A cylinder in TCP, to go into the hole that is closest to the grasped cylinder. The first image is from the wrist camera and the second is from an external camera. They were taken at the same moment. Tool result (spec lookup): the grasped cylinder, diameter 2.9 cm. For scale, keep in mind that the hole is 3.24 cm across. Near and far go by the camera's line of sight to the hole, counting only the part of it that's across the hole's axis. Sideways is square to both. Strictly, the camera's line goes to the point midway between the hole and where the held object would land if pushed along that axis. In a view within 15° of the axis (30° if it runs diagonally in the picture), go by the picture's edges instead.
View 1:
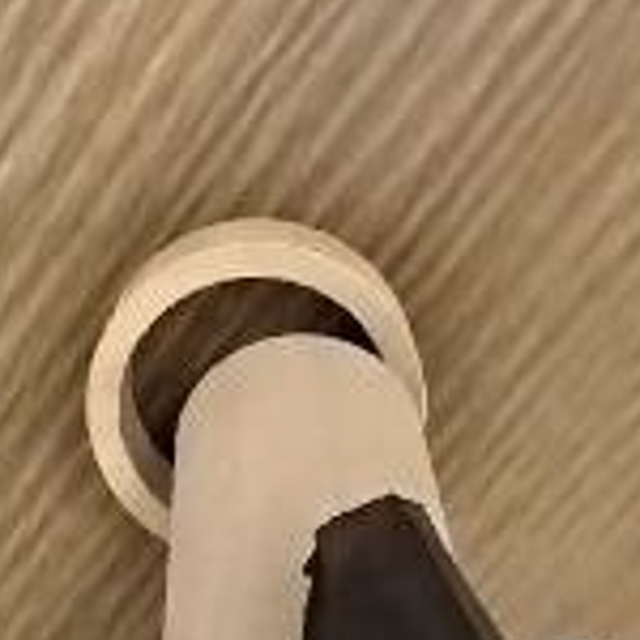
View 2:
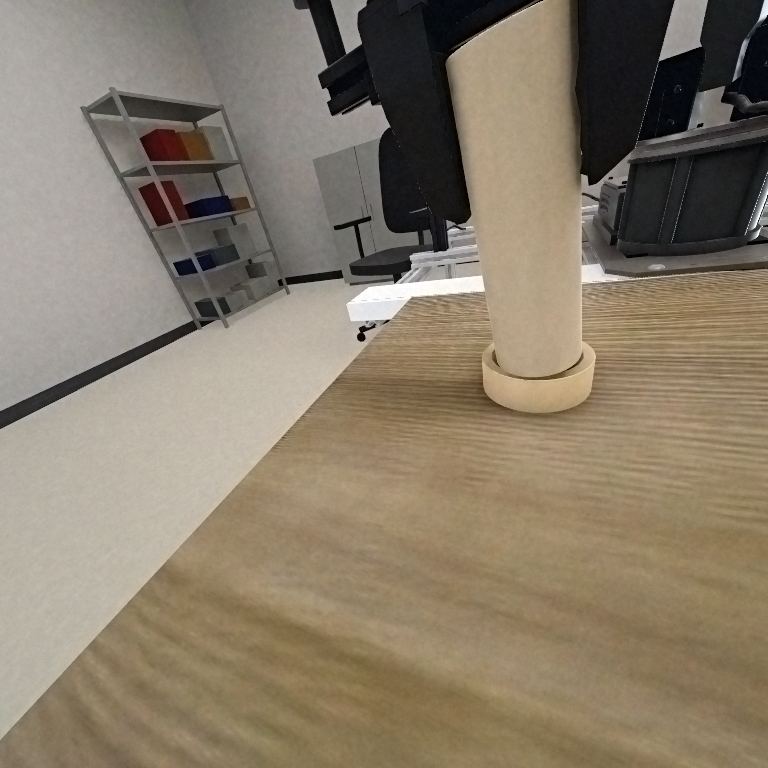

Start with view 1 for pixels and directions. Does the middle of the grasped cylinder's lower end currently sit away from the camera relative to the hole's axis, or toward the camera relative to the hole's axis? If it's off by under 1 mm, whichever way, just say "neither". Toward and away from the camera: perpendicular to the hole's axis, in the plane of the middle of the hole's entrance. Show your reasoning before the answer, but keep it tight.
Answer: View 1: leading end at [298, 447], hole at [255, 414]
View 2: leading end at [536, 354], hole at [535, 353]
Let g be the gap along the axis, d the offset away from view 1's camera, and s the offset to the right in view 1
s ≈ 5.2 mm
In view 1 it looks 3.6 mm out along the axis: 0.32 g + 0.95 d - 0.05 s = 3.6
In view 2 it looks -0.2 mm out along the axis: 0.88 g - 0.28 d - 0.37 s = -0.2
Solving: g = 2.9 mm, d = 3.1 mm
Final answer: away
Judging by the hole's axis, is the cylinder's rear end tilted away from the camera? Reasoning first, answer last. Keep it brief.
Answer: If it were straight, the cylinder would be seen about 20° from end-on
It's seen about 29° from end-on
Its rear end leans 29 - 20 = 9° away from the camera, so its leading end points toward the camera
Final answer: yes
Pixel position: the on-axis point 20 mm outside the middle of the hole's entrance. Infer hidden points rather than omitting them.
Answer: [252, 474]
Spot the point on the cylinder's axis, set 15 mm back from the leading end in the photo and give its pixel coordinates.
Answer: [304, 512]
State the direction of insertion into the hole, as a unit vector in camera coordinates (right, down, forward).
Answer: [0.04, -0.44, 0.90]
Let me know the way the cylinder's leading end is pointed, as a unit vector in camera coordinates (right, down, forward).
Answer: [0.01, -0.57, 0.82]
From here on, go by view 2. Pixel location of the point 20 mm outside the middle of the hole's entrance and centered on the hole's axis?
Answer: [537, 305]
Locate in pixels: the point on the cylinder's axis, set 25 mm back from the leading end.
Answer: [531, 293]
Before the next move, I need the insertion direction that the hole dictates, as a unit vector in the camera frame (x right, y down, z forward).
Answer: [0.20, 0.84, 0.50]
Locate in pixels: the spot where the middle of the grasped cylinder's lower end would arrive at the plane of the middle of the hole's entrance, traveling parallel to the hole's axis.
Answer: [536, 360]
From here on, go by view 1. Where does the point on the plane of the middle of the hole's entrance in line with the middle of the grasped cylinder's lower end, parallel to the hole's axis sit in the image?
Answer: [297, 439]
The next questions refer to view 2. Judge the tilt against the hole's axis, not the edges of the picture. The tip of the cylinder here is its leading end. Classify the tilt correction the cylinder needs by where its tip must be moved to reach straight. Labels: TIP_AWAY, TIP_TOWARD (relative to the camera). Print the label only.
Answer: TIP_TOWARD
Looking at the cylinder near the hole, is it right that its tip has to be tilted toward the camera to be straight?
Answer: Yes
